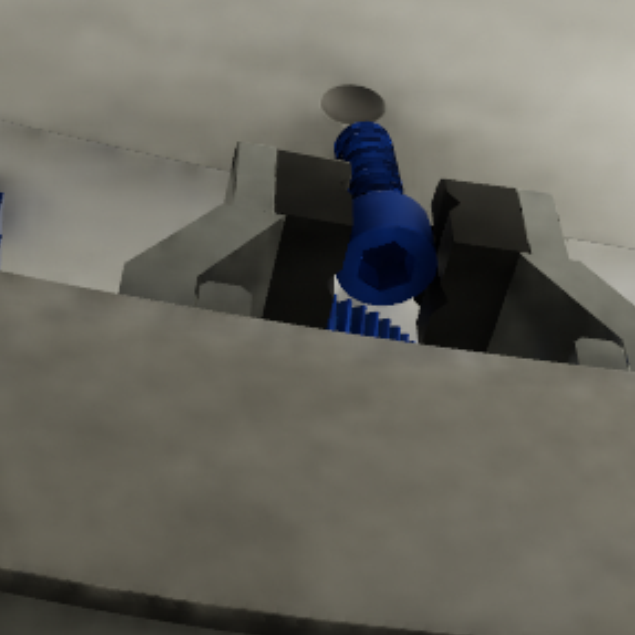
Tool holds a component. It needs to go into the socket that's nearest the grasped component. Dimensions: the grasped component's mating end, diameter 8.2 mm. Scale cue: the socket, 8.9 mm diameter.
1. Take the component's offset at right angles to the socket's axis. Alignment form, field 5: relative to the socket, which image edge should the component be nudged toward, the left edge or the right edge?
Left edge
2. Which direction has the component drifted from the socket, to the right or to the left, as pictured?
It has drifted to the right.
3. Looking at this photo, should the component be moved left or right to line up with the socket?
It should be moved left.
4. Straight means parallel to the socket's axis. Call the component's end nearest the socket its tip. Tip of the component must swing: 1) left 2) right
2
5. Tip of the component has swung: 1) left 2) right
1
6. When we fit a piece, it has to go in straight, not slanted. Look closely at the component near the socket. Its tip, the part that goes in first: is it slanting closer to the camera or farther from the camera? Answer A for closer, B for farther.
B
